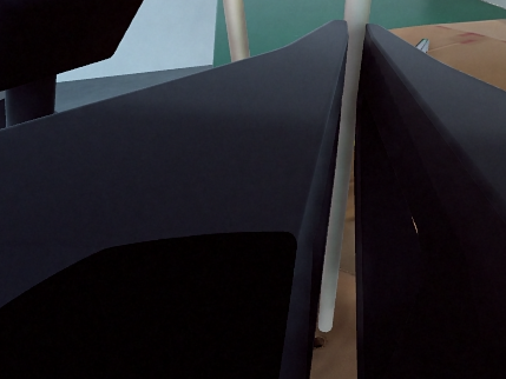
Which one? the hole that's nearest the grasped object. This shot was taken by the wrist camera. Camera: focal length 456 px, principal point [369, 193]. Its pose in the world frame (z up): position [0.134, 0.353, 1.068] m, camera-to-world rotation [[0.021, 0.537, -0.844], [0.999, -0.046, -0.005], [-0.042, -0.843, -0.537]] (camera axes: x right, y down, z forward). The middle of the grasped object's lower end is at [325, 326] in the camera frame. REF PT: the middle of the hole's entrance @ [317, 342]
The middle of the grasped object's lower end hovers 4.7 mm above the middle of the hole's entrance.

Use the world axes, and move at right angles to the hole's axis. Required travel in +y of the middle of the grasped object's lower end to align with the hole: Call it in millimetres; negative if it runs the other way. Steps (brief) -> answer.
Move right ≈ -3.1 mm, along [-0.18, 0.98, 0.00]
Move away from the camera ≈ -1.8 mm, along [-0.98, -0.18, 0.00]
y: -3.1 × 0.98 + -1.8 × -0.18 = -2.7 mm
So: -2.7

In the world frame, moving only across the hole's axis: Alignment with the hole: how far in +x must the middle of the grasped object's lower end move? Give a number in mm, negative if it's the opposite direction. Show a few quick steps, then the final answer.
Move right ≈ -3.1 mm, along [-0.18, 0.98, 0.00]
Move away from the camera ≈ -1.8 mm, along [-0.98, -0.18, 0.00]
x: -3.1 × -0.18 + -1.8 × -0.98 = 2.3 mm
So: +2.3

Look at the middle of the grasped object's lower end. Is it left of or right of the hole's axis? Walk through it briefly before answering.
Leading end at [325, 326], hole at [317, 342]
Gap along the axis ≈ 4.7 mm
Pushed straight in, it lands at [326, 336]
Its miss has a component of 9.3 px right
Scale that way ≈ 3.0 px/mm
Offset = 9.3 / 3.0 = 3.1 mm
So: right

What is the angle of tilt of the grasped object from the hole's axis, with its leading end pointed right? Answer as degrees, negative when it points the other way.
-7

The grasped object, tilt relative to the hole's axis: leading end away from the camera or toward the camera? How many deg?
12° away

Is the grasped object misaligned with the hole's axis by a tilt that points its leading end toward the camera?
no

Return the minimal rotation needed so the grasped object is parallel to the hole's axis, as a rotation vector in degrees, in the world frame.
[9, -10, 0]

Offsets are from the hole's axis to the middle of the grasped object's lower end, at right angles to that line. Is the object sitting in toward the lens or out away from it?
out

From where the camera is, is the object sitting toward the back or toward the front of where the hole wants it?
back

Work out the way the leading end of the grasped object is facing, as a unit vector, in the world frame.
[-0.18, -0.16, -0.97]
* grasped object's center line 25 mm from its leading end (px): [329, 282]
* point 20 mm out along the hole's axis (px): [311, 299]
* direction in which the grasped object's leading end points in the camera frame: [-0.12, 0.73, 0.67]
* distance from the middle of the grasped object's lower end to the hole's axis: 3.6 mm
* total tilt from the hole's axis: 14°
